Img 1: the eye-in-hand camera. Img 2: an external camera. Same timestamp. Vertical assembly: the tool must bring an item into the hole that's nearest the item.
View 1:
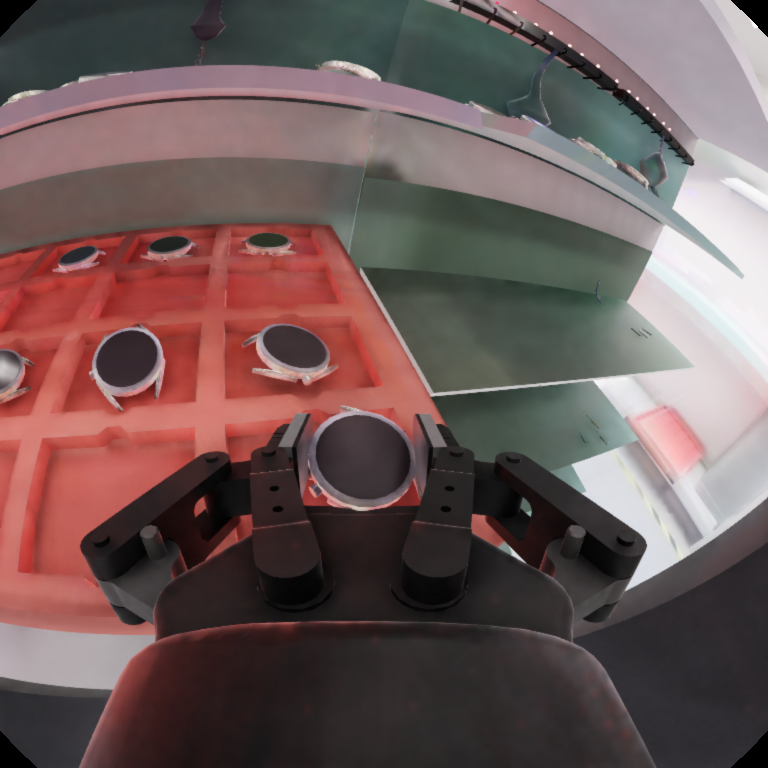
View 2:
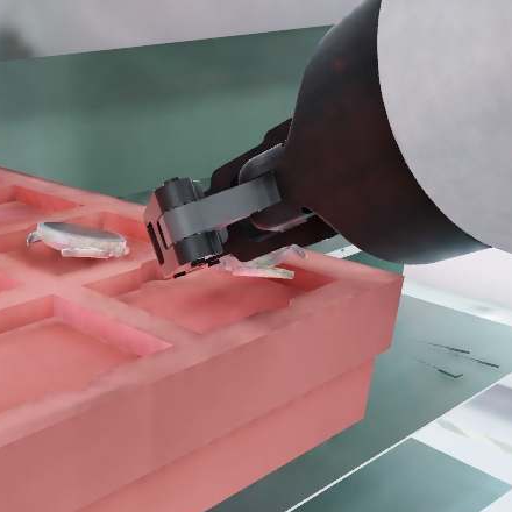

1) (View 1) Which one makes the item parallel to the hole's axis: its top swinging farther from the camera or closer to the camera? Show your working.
Bottom at (359, 465)
10 mm back along its center line: (363, 455)
If it were straight, that would be at (363, 452)
The difference has a component of 2.1 px closer to the camera
At about 1.92 px/mm, that's 2.1 / 1.92 = 1.1 mm
Its top leans asin(1.1 / 10) = 6° that way, so its bottom points farther from the camera
Answer: Farther
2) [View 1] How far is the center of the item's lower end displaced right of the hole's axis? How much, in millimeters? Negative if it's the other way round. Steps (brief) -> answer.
Bottom at (359, 465), hole at (329, 476)
Gap along the axis ≈ 9.5 mm
Pushed straight in, it lands at (356, 476)
Its miss has a component of 26.5 px right
Scale that way ≈ 2.19 px/mm
Offset = 26.5 / 2.19 = 12.1 mm
Answer: 12.1
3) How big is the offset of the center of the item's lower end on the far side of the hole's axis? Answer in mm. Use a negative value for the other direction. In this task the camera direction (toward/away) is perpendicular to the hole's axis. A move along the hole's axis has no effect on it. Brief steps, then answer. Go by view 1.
View 1: bottom at (359, 465), hole at (329, 476)
View 2: bottom at (235, 257), hole at (211, 282)
Let g be the gap along the axis, d the offset away from view 1's camera, and s the offset to the right in view 1
s ≈ 12.1 mm
In view 1 it looks 7.1 mm out along the axis: 0.52 g + 0.85 d - 0.06 s = 7.1
In view 2 it looks 11.5 mm out along the axis: 0.94 g + 0.31 d + 0.12 s = 11.5
Solving: g = 9.6 mm, d = 3.3 mm
Answer: 3.3
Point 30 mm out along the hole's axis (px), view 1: (337, 436)
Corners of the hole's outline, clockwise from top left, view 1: (223, 417), (391, 401), (452, 533), (241, 578)
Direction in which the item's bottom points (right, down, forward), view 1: [-0.22, 0.63, 0.74]
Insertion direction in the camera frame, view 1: [-0.22, 0.71, 0.67]
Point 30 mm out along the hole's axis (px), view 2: (215, 214)
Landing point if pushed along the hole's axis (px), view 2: (234, 277)
